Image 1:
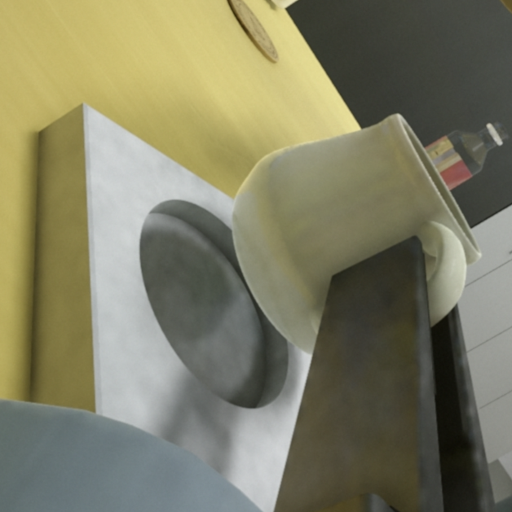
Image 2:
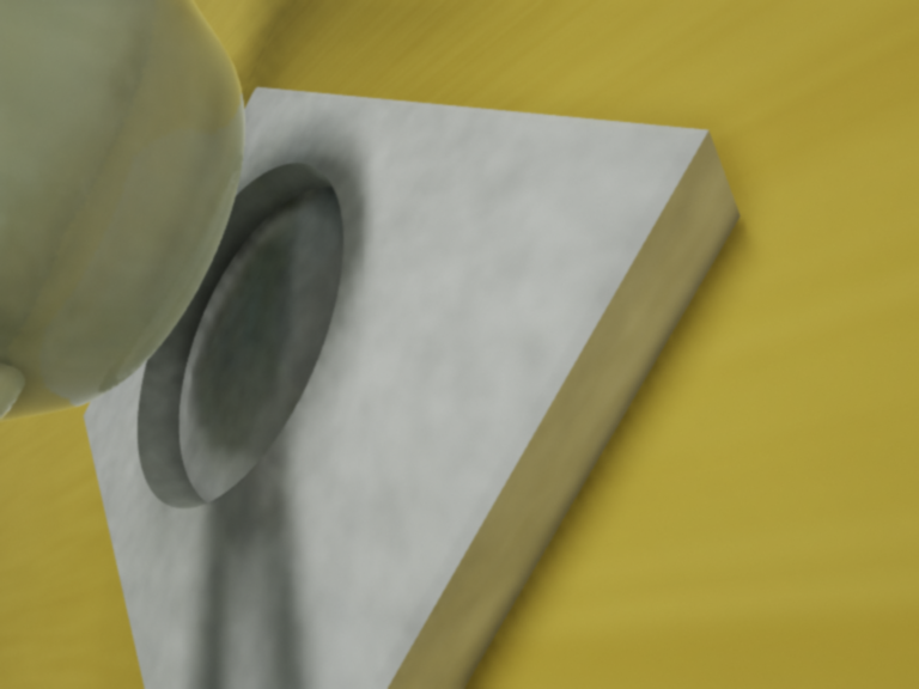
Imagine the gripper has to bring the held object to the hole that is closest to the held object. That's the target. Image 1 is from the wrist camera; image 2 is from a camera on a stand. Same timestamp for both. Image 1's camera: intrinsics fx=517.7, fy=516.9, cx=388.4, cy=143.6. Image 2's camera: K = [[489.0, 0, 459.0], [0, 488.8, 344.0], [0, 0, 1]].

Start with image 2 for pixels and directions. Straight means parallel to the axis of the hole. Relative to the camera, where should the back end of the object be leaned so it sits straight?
Away from the camera
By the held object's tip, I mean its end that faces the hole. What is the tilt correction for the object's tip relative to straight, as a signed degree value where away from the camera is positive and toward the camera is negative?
-1.5°
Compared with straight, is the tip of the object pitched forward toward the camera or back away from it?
The tip is pitched back away from the camera.
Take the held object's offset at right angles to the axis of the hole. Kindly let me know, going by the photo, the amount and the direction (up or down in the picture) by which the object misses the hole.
Up, 12.8 mm
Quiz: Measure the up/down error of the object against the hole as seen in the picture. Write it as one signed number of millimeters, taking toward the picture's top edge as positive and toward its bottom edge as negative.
+12.8 mm
